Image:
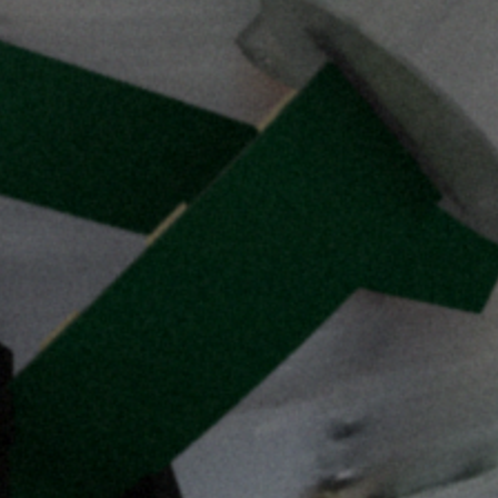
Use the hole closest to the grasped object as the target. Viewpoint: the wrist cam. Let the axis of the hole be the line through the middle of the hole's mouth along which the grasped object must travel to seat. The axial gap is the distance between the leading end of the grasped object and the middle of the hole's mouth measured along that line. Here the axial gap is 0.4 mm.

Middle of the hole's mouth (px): (393, 126)
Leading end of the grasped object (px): (388, 130)
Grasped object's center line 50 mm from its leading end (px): (148, 371)
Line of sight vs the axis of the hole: 78°
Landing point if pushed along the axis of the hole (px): (390, 127)
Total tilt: 1°
